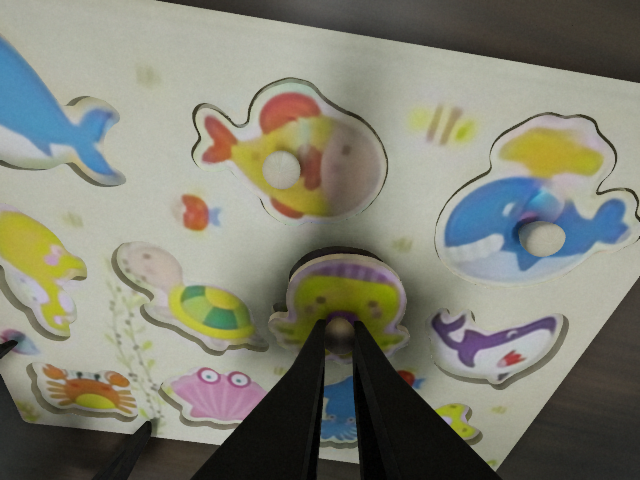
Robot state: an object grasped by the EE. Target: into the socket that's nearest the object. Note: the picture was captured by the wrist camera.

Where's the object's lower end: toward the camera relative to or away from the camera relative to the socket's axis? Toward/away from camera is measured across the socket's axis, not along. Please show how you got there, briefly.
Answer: Leading end at [341, 315], socket at [338, 306]
Gap along the axis ≈ 12.5 mm
Pushed straight in, it lands at [340, 297]
Its miss has a component of 8.6 px toward the camera
Scale that way ≈ 1.77 px/mm
Offset = 8.6 / 1.77 = 4.9 mm
Final answer: Toward
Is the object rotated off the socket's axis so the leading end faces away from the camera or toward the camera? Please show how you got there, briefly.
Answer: If it were straight, the object would be seen about 40° from end-on
It's seen about 44° from end-on
Its tail end leans 44 - 40 = 4° away from the camera, so its leading end points toward the camera
Final answer: Toward
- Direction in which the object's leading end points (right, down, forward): [0.04, -0.47, 0.88]
